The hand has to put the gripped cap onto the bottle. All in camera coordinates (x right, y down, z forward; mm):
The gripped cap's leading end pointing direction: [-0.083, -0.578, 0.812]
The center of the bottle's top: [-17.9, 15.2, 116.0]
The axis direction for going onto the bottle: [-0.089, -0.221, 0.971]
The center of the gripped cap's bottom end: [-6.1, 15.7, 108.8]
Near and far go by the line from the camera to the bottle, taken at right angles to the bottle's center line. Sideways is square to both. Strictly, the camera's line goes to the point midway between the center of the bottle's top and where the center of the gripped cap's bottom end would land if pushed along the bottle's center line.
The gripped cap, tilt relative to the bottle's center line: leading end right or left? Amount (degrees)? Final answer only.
Left, 1 deg
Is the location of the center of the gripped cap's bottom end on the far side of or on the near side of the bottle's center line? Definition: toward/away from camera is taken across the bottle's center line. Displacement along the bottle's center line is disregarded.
Near side
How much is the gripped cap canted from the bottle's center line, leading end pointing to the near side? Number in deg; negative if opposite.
+22
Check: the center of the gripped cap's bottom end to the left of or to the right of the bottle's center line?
Right
